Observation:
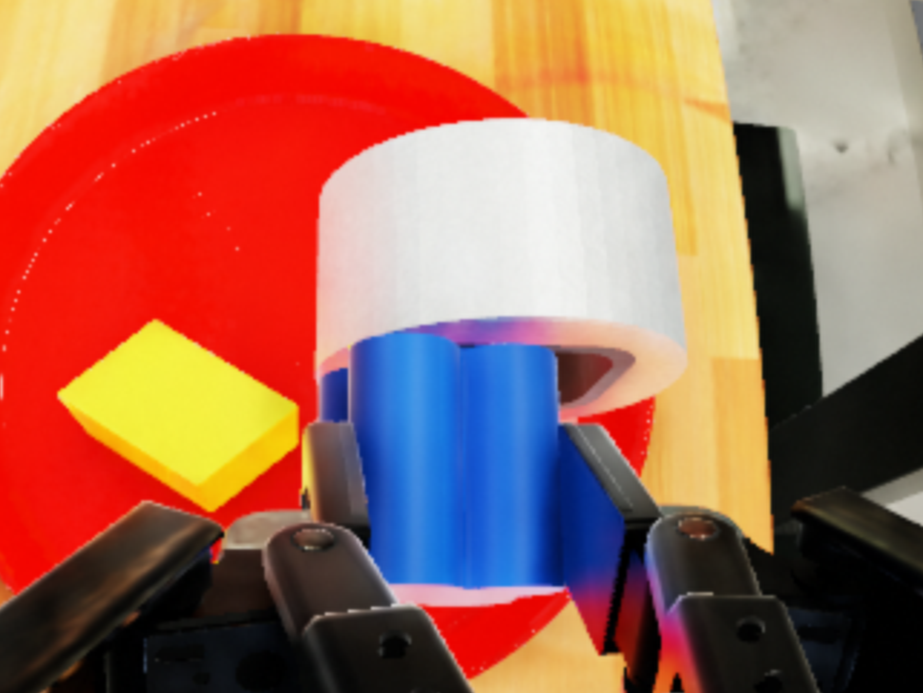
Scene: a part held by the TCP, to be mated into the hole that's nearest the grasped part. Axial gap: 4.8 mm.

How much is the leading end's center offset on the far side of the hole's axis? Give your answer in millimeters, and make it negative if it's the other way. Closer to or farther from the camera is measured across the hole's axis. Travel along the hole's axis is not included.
-25.4
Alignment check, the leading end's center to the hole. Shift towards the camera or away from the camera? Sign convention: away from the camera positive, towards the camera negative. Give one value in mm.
25.4
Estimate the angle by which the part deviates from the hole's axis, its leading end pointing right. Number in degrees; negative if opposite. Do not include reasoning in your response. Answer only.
0
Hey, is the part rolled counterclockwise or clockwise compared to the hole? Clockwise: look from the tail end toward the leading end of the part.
Clockwise
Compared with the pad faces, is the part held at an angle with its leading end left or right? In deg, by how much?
1 deg right
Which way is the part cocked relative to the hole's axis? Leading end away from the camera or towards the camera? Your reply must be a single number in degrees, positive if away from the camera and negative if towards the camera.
0
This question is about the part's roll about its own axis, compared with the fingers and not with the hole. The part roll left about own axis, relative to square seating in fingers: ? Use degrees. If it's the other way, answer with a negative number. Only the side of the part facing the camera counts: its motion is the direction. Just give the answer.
-13
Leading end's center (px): (434, 370)
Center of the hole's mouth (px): (502, 381)
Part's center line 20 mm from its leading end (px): (436, 484)
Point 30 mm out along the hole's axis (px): (505, 534)
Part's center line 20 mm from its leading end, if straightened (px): (435, 484)
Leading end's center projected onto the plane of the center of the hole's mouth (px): (434, 343)
